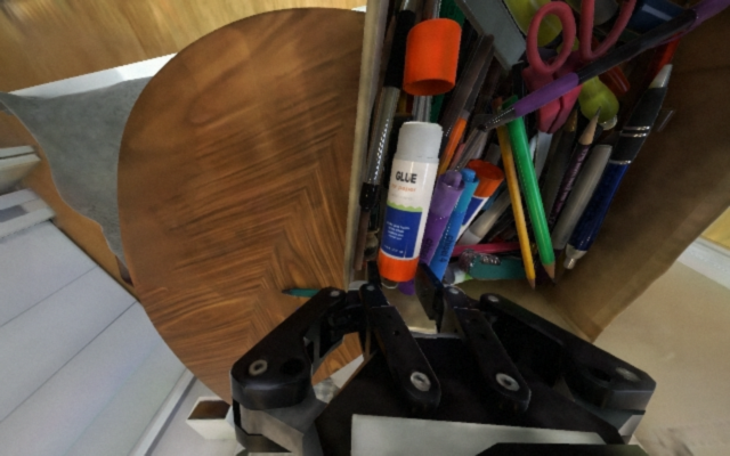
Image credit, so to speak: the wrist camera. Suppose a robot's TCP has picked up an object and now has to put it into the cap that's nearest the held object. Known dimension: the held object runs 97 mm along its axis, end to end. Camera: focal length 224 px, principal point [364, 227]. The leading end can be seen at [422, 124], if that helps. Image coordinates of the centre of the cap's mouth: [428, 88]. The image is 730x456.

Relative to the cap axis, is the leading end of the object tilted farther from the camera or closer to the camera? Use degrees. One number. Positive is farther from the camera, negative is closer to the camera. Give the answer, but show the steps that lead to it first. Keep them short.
If it were straight, the object would be seen about 79° from end-on
It's seen about 83° from end-on
Its back end leans 83 - 79 = 4° farther from the camera, so its leading end points closer to the camera
=> -4
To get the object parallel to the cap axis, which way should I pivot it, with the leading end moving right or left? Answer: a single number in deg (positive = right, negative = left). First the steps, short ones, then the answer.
Leading end at [422, 124]
50 mm back along its center line: [408, 209]
If it were straight, that would be at [414, 211]
The difference has a component of 6.8 px left
At about 1.62 px/mm, that's 6.8 / 1.62 = 4.2 mm
Its back end leans asin(4.2 / 50) = 5° that way, so its leading end points right
=> -5
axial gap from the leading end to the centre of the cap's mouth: 19.0 mm
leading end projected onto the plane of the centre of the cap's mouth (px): [425, 86]
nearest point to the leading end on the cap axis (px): [424, 125]
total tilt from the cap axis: 6°
